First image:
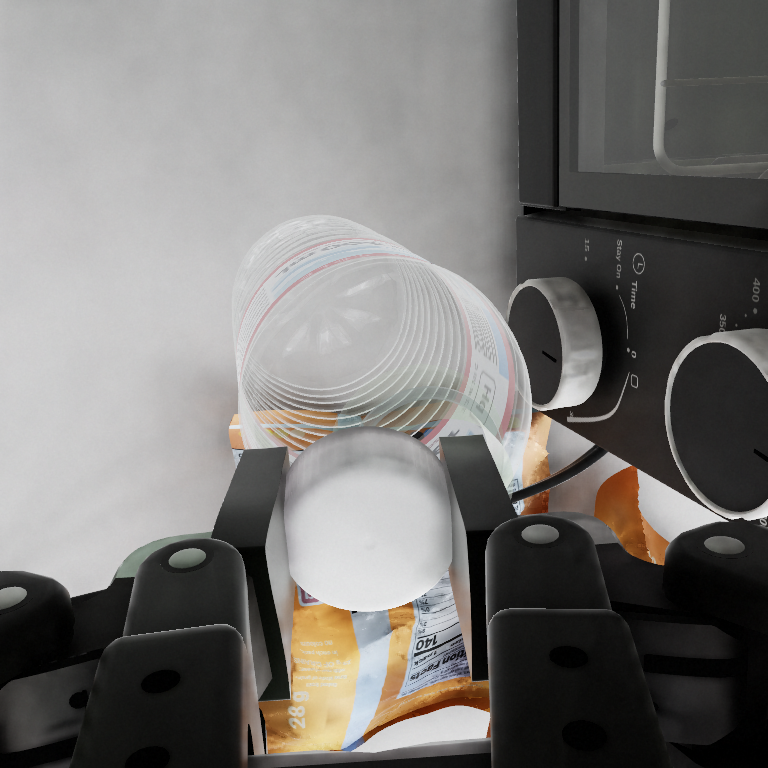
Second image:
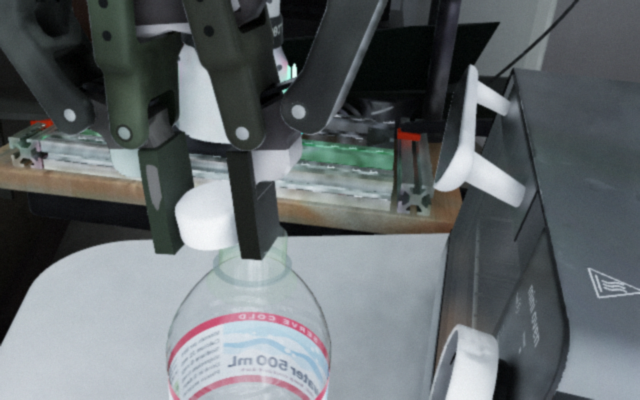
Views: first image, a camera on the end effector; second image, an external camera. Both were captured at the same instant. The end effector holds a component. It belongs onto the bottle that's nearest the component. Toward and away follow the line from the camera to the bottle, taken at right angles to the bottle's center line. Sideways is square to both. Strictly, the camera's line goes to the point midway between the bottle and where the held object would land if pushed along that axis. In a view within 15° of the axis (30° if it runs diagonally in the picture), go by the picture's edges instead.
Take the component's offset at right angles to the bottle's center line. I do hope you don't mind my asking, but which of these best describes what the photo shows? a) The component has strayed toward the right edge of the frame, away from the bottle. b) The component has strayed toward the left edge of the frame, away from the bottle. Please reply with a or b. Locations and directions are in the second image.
b
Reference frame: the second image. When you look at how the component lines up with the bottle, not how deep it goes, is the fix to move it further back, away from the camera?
No
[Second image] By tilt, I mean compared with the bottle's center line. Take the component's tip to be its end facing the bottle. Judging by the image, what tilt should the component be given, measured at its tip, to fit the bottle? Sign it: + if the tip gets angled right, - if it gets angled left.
-11°
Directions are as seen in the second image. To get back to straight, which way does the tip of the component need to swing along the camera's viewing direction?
Toward the camera
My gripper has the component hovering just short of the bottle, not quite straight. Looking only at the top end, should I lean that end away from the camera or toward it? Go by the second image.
Away from the camera.
